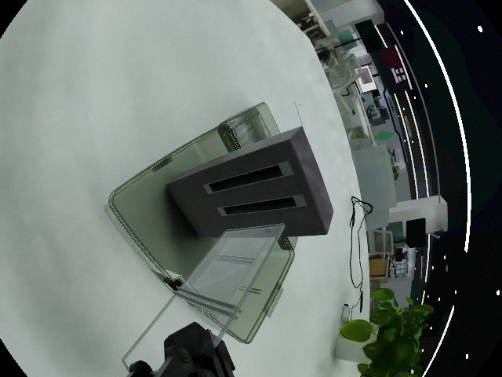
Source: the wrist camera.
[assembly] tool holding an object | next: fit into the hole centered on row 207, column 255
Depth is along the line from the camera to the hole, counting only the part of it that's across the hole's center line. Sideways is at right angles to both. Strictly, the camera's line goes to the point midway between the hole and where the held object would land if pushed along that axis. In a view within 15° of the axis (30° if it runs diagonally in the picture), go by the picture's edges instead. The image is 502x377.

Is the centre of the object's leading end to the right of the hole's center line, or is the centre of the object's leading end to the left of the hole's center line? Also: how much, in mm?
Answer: 5.9 mm right

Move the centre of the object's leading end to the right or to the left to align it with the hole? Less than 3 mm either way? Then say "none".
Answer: Left

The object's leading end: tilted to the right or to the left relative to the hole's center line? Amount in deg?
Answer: 1 degree left

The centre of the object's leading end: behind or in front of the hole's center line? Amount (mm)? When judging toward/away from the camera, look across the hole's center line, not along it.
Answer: 11.6 mm behind

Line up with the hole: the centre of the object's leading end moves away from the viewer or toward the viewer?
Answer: Toward

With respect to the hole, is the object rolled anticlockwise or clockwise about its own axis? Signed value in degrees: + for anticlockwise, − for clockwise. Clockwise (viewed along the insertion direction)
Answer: +3

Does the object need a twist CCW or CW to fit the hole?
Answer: It needs a 3° twist CW.

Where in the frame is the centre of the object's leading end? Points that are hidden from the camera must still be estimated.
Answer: (251, 228)

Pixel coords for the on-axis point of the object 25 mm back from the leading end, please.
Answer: (231, 258)

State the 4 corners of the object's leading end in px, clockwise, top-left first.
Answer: (225, 229), (284, 223), (285, 225), (226, 231)

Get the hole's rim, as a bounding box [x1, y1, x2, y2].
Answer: [222, 196, 296, 214]

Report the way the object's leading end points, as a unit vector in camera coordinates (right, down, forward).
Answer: [0.45, -0.54, 0.71]

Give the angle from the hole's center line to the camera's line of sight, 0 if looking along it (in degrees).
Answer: 48

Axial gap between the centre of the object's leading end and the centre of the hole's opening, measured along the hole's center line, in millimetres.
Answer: 5.3 mm

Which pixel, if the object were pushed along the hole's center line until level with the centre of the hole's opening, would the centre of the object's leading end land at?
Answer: (255, 222)

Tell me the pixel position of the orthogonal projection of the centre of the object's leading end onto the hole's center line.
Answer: (251, 212)
